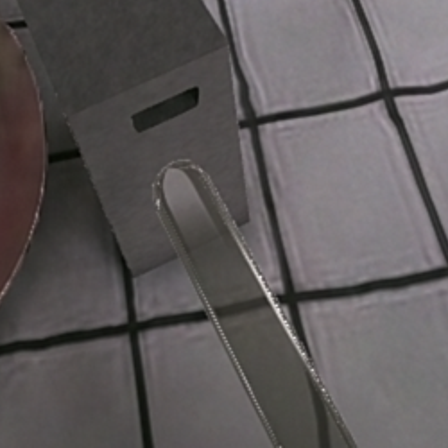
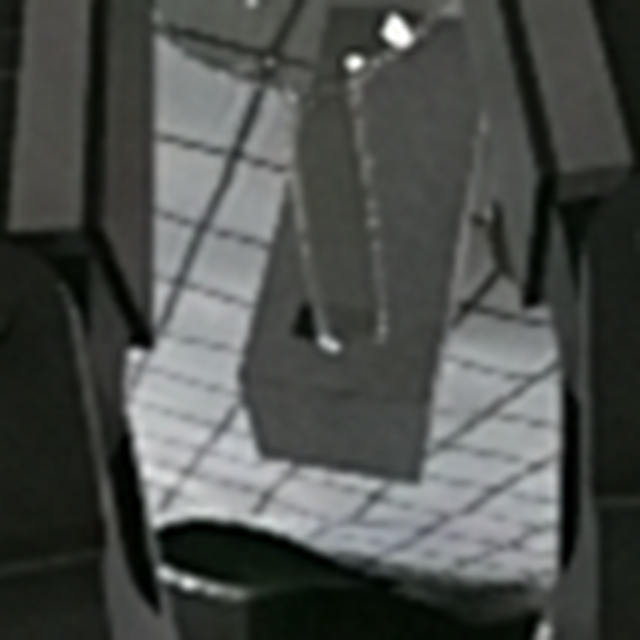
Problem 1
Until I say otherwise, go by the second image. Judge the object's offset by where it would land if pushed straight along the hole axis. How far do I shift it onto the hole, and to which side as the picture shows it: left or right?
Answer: 2.7 mm to the left

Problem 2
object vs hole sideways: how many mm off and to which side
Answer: 2.7 mm, right

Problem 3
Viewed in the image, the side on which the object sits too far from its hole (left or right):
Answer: Right

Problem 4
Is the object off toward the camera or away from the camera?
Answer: toward the camera

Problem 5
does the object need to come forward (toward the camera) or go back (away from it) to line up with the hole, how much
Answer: back, 9.6 mm

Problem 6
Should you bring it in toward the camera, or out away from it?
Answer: Out away from it

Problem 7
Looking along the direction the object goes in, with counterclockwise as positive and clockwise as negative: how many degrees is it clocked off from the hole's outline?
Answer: 19°
